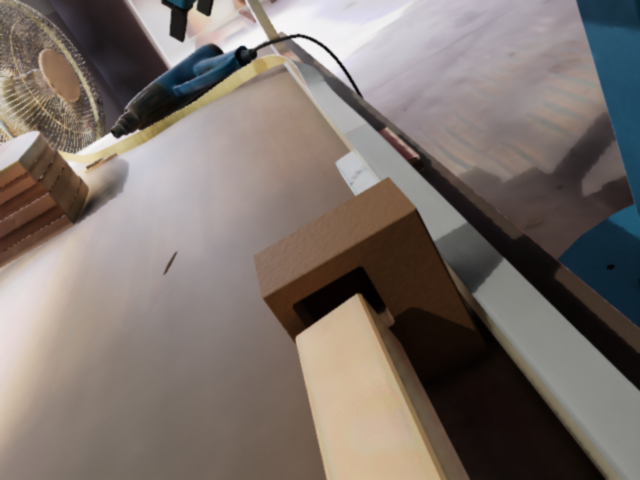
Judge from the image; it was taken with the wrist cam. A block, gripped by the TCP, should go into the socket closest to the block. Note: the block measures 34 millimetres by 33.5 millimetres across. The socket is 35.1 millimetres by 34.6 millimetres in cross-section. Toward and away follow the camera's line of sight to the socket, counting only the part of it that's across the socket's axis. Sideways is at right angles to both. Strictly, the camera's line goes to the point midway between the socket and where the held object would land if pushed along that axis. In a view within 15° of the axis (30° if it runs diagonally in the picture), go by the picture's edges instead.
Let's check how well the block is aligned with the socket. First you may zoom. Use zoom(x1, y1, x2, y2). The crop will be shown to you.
zoom(200, 160, 520, 480)
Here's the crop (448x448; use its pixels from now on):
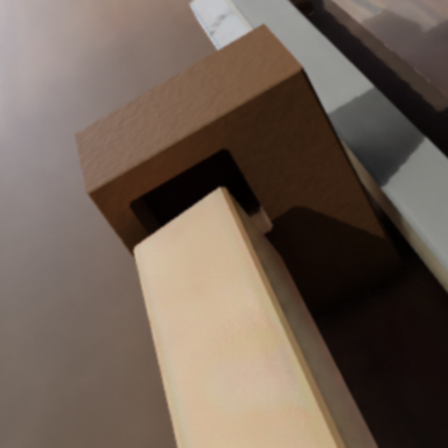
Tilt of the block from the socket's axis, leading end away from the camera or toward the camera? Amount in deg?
Away, 2 deg
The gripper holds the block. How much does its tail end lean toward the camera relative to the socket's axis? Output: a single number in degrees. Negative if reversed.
2
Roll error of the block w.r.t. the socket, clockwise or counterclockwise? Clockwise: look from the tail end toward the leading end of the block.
Counterclockwise
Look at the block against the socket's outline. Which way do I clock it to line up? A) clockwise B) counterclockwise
A
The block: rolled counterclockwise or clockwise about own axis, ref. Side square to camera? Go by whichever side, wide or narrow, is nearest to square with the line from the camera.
Counterclockwise
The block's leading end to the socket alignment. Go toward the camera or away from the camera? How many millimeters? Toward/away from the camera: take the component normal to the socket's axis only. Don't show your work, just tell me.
Toward, 6.4 mm
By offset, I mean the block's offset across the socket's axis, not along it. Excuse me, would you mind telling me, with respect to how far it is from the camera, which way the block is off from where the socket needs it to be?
Too far from the camera
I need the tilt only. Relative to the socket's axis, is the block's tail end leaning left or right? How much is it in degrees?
Left, 1 deg
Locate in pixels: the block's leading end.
[208, 252]
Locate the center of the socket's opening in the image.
[202, 216]
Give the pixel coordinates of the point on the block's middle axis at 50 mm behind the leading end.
[248, 361]
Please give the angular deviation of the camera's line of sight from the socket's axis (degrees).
34 deg
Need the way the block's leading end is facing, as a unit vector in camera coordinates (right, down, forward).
[-0.16, -0.40, 0.90]
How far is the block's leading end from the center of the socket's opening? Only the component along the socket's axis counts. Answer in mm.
9.5 mm
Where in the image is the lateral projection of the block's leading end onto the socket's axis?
[209, 232]
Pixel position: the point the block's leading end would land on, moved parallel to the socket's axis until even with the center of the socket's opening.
[201, 235]
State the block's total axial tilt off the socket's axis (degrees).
2 deg
